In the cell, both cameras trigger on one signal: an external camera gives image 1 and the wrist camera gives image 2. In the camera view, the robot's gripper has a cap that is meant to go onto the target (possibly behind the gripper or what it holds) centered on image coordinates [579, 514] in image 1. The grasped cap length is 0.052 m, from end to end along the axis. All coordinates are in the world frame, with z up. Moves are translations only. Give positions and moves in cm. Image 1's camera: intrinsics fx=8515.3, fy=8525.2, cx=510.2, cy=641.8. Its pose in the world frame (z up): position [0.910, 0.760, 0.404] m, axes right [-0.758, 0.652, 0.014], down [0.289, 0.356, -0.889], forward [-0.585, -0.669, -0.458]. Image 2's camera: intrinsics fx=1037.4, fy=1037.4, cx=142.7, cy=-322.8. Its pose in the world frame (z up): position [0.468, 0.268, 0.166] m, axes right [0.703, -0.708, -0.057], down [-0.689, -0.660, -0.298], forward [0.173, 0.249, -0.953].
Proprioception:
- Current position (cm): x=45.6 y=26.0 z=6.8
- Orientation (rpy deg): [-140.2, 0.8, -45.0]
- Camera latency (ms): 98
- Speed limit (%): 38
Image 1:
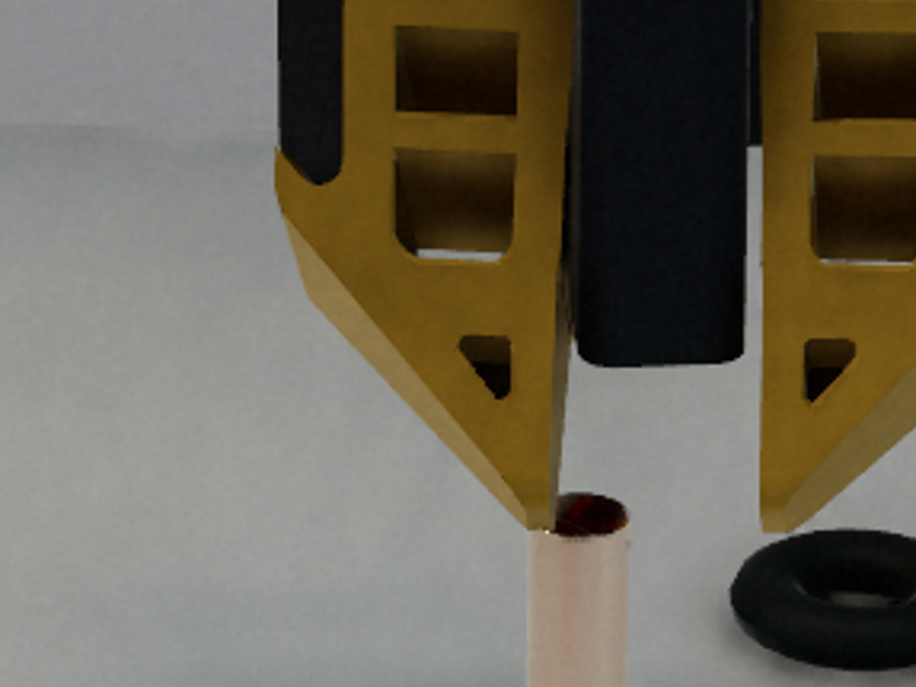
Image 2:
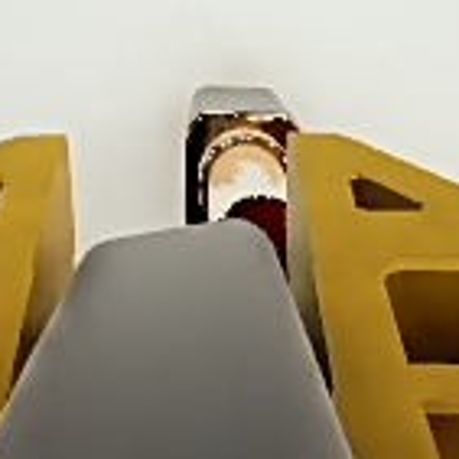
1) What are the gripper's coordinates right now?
x=45.6 y=26.0 z=6.8

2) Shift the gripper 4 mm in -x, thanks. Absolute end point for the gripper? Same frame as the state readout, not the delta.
x=45.2 y=26.0 z=6.8

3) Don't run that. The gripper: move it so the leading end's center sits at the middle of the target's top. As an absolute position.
x=46.2 y=25.7 z=5.0
